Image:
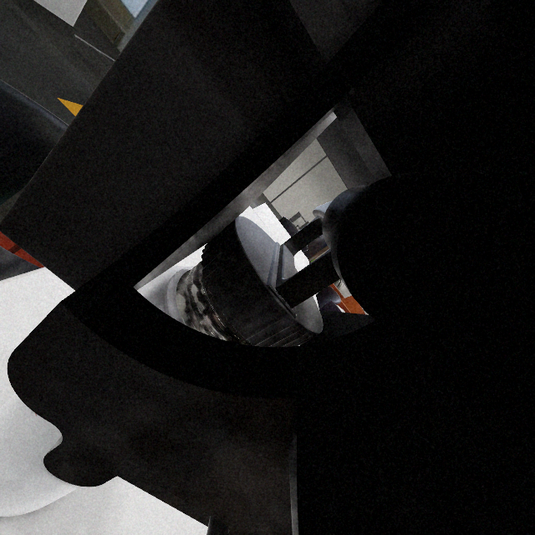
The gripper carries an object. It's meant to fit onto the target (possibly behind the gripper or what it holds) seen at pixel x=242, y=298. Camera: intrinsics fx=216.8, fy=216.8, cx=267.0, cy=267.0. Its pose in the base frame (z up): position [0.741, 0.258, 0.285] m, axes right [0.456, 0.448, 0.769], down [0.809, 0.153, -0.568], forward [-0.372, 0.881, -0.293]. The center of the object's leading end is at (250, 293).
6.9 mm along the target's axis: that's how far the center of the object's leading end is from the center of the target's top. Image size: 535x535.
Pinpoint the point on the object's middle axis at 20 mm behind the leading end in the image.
(280, 271)

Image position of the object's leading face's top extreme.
(214, 241)

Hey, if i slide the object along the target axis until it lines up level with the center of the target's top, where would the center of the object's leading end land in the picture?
(241, 300)

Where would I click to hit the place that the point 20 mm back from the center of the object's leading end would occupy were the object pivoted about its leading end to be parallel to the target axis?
(280, 272)

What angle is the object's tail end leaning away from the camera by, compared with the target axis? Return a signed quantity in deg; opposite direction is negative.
+1

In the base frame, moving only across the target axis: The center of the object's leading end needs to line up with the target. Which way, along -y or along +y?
+y

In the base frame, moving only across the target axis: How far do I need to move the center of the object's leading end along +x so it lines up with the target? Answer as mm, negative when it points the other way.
-1.3

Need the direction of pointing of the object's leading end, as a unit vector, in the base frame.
[0.01, -0.01, -1.00]

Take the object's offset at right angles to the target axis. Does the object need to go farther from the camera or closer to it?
Farther from the camera, by 2.6 mm.

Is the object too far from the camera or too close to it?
Too close to the camera, by 2.6 mm.
